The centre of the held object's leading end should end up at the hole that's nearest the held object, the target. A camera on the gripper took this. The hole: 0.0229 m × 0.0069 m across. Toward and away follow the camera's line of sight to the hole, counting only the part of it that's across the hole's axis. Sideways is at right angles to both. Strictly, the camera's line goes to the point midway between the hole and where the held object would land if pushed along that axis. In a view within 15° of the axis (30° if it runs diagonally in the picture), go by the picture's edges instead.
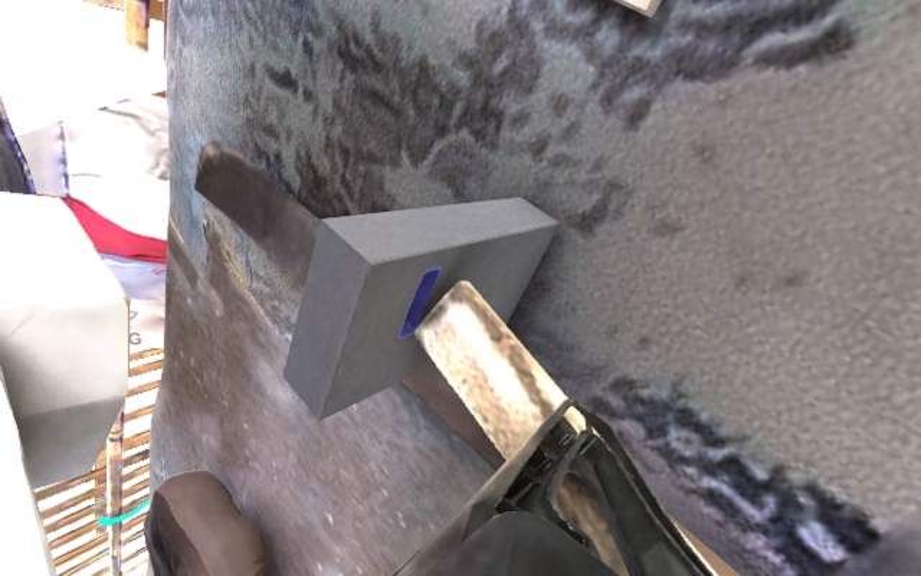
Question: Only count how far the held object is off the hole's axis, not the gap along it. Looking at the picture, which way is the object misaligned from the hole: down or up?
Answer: Up
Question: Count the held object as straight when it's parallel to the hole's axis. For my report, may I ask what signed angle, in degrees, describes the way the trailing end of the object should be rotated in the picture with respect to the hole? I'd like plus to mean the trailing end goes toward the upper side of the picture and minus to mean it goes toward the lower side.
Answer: +10°
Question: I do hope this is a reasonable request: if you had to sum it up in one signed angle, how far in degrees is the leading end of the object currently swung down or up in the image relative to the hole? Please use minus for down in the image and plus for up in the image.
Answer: +10°
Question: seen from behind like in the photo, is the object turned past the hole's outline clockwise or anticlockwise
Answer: clockwise
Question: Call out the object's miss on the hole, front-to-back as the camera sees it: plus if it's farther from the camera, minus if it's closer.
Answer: +4.5 mm
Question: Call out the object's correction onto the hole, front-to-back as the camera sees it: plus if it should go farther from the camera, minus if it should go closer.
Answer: -4.5 mm
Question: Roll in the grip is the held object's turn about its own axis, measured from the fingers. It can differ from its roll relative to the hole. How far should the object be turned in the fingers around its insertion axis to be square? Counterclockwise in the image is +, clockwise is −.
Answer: 7°
